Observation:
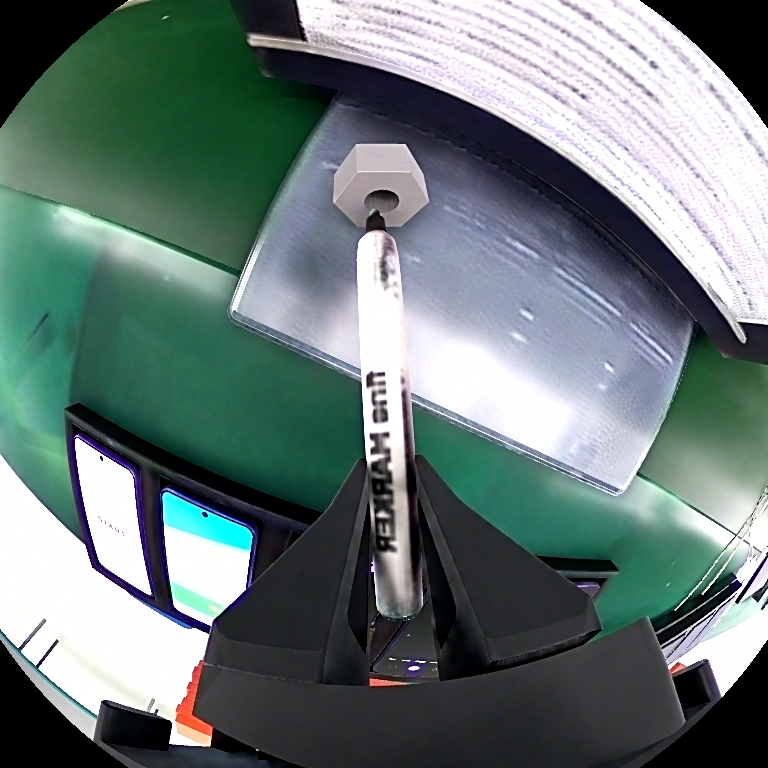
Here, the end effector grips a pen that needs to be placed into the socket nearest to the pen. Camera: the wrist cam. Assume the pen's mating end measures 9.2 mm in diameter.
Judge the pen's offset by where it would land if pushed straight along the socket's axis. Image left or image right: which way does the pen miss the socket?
Image left
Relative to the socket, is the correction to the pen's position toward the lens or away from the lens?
Toward the lens
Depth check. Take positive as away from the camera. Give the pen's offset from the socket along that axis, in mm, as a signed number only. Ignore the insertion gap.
+1.6
